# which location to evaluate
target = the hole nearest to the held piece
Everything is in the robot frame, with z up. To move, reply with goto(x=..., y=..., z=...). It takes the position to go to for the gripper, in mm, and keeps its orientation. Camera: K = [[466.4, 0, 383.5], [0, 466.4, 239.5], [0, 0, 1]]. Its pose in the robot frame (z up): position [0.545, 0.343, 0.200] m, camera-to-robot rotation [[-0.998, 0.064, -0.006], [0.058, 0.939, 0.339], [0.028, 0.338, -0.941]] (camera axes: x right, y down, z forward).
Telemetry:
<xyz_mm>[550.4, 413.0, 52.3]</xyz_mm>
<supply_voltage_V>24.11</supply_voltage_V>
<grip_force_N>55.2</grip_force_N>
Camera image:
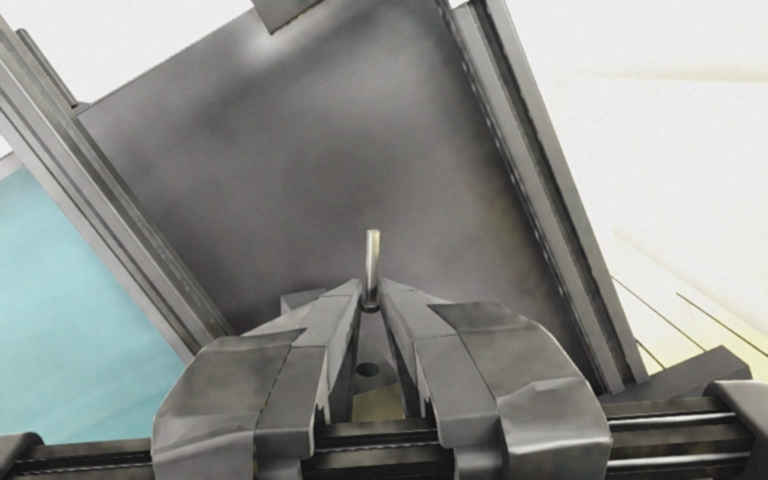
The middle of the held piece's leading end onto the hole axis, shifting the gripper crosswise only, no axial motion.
goto(x=550.7, y=413.0, z=57.3)

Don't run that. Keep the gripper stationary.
goto(x=550.4, y=413.0, z=52.3)
